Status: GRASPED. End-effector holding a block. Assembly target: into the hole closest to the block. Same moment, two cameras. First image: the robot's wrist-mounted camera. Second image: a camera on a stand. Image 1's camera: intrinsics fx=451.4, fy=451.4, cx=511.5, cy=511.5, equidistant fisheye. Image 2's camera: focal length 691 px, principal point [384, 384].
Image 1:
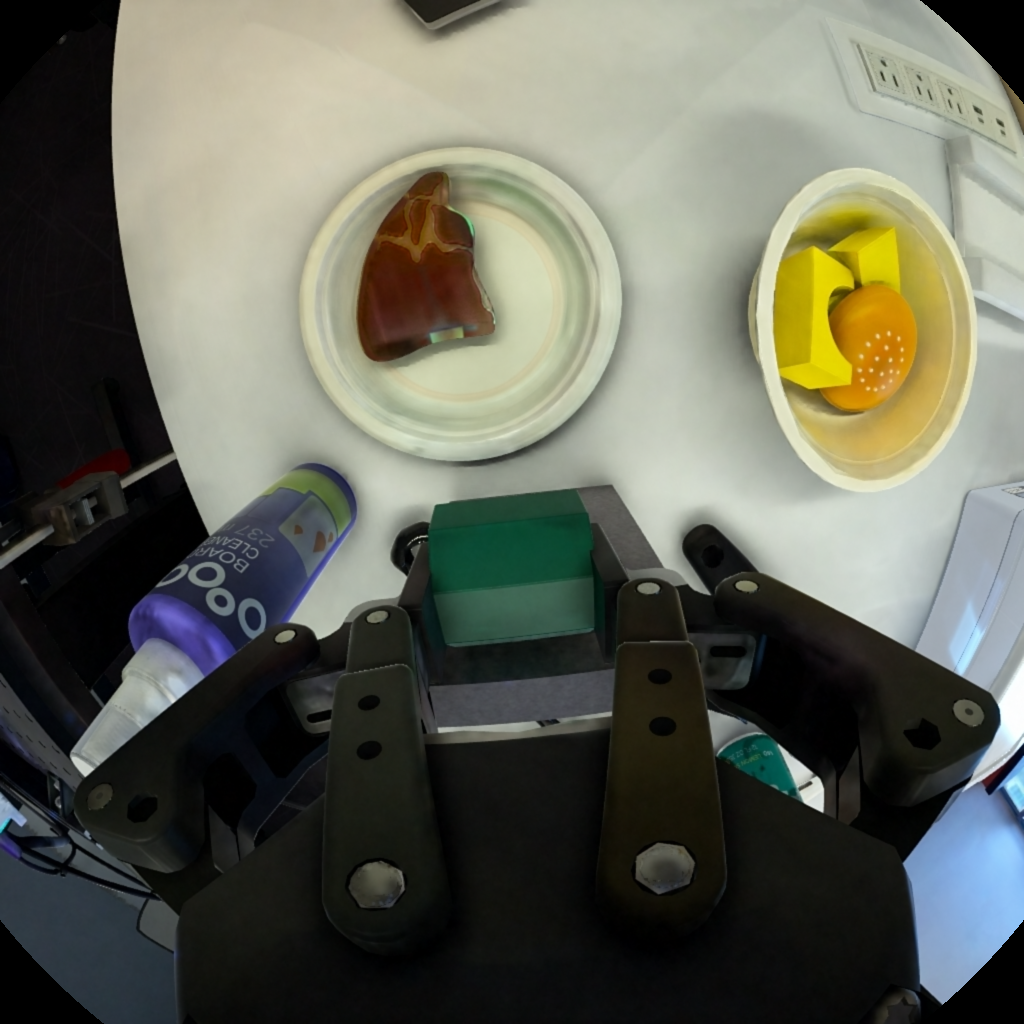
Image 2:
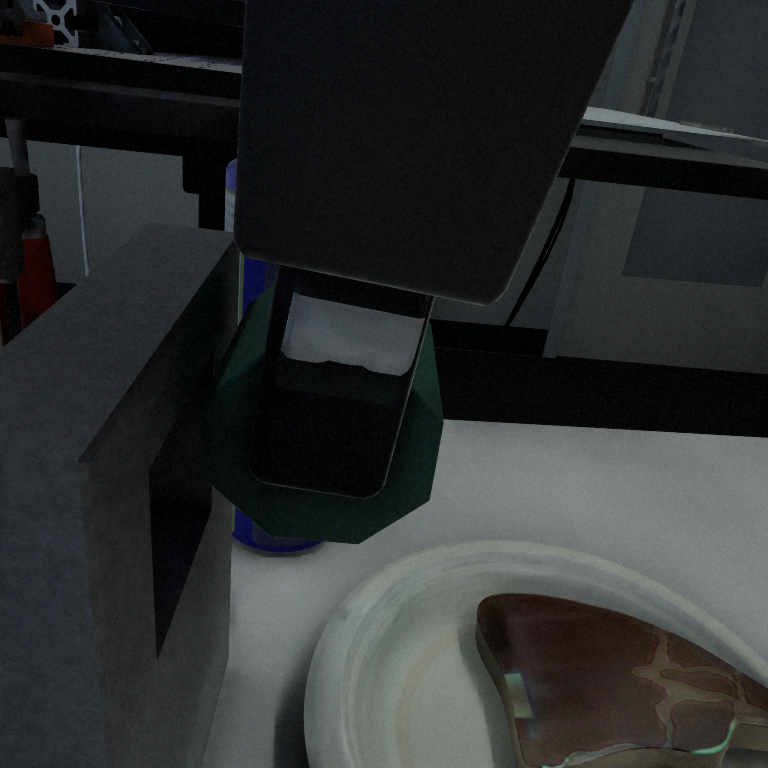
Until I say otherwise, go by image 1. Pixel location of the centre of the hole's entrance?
[559, 599]

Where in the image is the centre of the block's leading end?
[520, 623]

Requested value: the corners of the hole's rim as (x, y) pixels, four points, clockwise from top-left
[498, 574], [606, 562], [632, 627], [499, 643]

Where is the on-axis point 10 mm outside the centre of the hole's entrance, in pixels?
[558, 574]

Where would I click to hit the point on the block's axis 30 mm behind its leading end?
[509, 536]

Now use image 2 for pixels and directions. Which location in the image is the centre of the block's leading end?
[228, 382]

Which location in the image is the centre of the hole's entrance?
[186, 494]

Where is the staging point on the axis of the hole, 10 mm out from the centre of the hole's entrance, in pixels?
[242, 500]

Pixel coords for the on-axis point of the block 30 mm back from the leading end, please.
[387, 398]

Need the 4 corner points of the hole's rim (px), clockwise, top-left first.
[213, 349], [211, 509], [156, 662], [148, 471]

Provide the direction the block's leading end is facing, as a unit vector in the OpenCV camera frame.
[-0.99, -0.10, -0.05]

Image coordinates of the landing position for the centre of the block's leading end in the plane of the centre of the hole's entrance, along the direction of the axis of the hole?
[204, 380]

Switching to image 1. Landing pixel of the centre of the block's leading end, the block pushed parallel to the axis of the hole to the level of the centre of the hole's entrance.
[521, 634]

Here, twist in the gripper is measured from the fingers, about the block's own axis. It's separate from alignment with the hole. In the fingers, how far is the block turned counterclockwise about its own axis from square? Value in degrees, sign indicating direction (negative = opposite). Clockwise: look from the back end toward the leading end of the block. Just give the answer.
1

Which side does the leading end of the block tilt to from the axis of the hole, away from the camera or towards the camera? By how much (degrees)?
Away, 1 degree

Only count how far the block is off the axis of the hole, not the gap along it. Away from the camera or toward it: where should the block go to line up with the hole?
Away from it

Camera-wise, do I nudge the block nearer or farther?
farther

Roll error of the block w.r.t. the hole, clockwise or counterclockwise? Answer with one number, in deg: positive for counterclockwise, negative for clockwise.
1

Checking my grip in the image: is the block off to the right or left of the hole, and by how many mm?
Left, 13.1 mm
